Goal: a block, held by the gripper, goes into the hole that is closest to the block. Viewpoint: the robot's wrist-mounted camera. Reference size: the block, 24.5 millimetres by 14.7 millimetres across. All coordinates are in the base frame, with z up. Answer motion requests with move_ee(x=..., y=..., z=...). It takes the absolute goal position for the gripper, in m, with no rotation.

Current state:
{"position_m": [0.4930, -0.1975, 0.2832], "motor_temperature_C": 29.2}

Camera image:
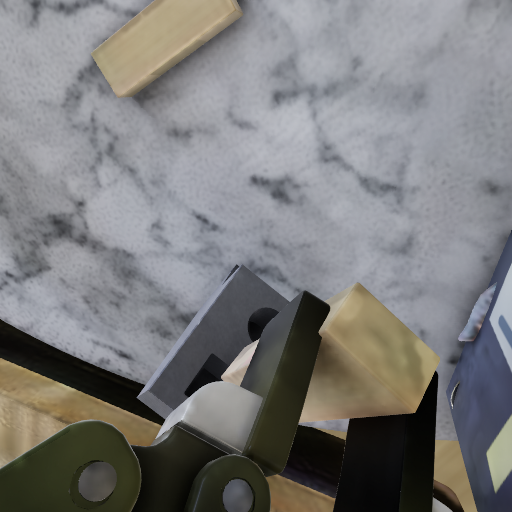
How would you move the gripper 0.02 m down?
move_ee(x=0.4930, y=-0.1975, z=0.2632)

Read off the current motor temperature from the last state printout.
29.2 C
